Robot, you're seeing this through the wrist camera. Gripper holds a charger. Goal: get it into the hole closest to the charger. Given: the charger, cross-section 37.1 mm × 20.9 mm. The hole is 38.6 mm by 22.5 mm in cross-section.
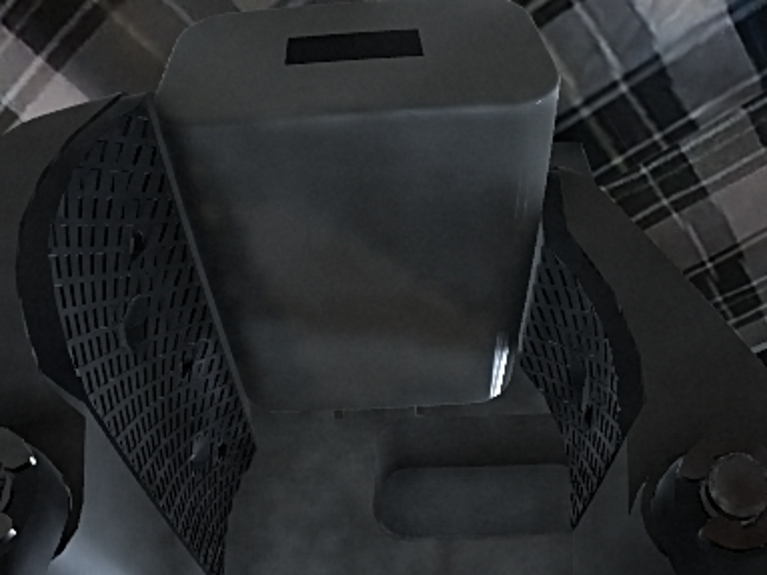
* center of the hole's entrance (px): (493, 473)
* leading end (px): (379, 405)
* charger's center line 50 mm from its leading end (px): (362, 158)
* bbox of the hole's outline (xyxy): [371, 410, 617, 537]
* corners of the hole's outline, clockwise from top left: (377, 417), (598, 410), (617, 528), (371, 537)
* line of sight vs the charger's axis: 31°
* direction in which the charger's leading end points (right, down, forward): [0.10, 0.71, 0.69]
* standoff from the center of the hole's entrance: 8.2 mm
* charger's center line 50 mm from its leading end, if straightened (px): (354, 148)
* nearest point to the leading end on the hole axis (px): (498, 448)
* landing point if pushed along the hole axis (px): (381, 431)

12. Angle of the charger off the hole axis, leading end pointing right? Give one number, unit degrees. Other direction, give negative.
-1

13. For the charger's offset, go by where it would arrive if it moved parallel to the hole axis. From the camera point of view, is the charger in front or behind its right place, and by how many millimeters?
Behind, 7.5 mm

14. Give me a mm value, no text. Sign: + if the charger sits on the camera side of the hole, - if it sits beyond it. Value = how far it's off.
-7.5

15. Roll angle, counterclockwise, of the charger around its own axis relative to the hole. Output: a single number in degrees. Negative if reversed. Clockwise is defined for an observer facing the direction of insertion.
4

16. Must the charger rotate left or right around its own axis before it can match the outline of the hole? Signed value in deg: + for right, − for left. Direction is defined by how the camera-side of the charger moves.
-4

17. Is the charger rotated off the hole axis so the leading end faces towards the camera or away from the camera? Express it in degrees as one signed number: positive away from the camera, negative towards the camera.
2

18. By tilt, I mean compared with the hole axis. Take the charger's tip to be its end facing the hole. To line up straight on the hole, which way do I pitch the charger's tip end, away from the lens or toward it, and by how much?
Toward the lens, 2°
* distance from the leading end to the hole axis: 20.3 mm
